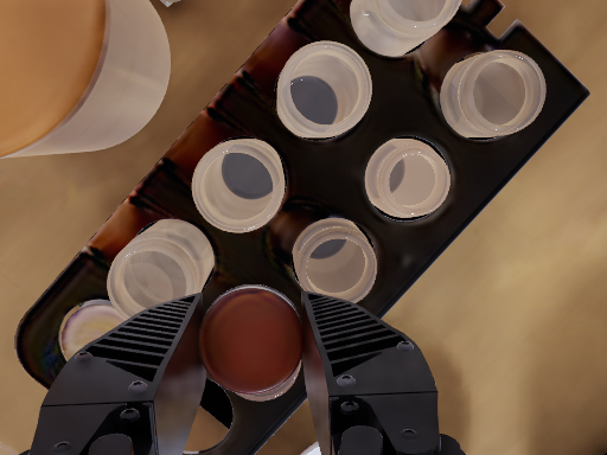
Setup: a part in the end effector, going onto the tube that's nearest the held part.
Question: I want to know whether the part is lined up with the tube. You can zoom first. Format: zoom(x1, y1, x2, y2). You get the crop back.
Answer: zoom(110, 145, 420, 455)
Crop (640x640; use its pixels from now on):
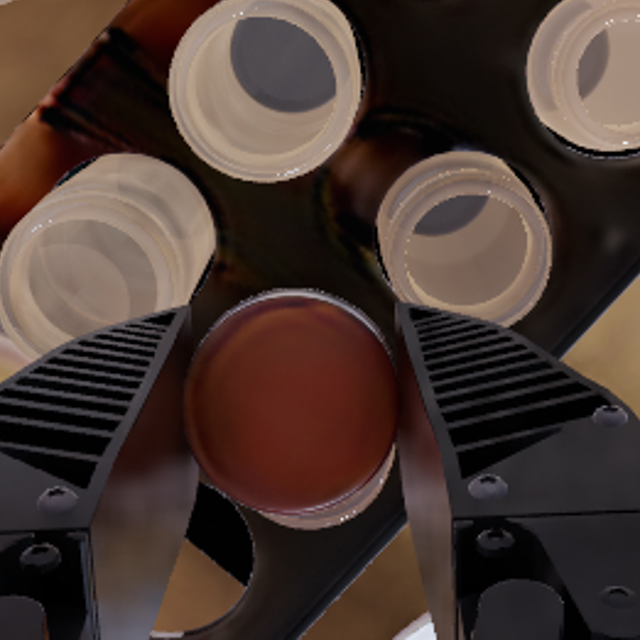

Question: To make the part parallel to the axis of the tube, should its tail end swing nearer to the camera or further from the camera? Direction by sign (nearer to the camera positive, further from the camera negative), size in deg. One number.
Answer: -11.5

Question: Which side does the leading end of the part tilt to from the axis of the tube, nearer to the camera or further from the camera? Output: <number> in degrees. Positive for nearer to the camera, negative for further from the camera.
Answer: -11.5

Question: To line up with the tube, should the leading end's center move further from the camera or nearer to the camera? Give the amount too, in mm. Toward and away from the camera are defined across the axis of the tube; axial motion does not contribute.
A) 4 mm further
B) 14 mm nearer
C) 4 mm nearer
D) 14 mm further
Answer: D
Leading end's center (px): [294, 393]
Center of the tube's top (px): [309, 453]
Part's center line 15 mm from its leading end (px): [291, 406]
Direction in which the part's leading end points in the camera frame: [-0.06, 0.06, 1.00]
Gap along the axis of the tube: 14 mm
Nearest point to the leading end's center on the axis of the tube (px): [307, 486]
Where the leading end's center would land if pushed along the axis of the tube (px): [297, 367]
